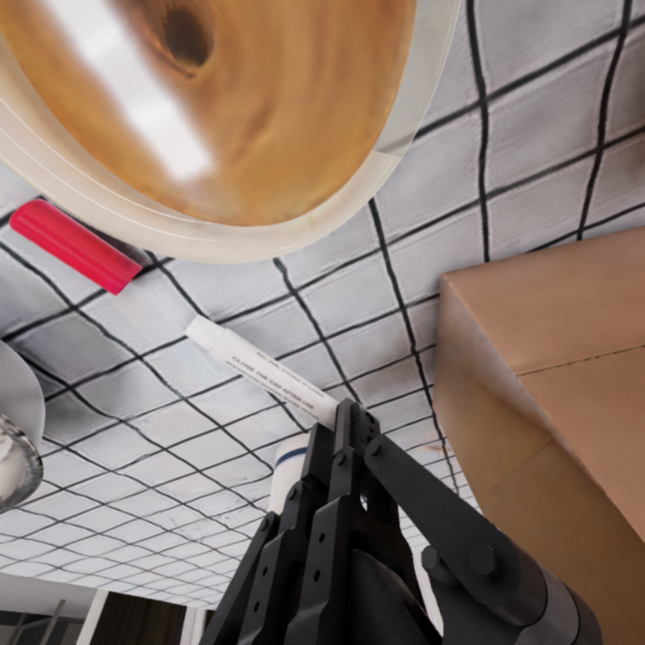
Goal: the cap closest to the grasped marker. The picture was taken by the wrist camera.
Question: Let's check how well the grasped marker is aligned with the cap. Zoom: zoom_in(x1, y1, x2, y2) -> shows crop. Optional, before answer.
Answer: zoom_in(60, 190, 300, 430)
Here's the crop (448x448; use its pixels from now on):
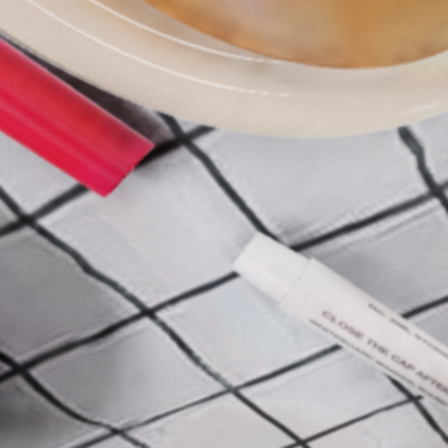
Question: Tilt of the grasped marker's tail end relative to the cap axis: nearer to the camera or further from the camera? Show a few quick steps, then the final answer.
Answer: Leading end at (244, 249)
50 mm back along its center line: (407, 353)
If it were straight, that would be at (392, 347)
The difference has a component of 20.4 px nearer to the camera
At about 1.74 px/mm, that's 20.4 / 1.74 = 11.7 mm
Its tail end leans asin(11.7 / 50) = 14° that way, so its leading end points further from the camera
So: Nearer
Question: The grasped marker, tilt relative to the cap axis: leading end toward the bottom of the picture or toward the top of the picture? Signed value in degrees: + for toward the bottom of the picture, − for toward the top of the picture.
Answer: 1
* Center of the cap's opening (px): (130, 171)
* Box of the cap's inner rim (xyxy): [109, 149, 150, 193]
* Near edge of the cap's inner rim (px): (129, 170)
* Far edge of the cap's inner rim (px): (130, 171)
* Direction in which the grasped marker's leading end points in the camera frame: [-0.75, -0.58, -0.31]
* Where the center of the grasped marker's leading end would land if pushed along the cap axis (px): (128, 172)
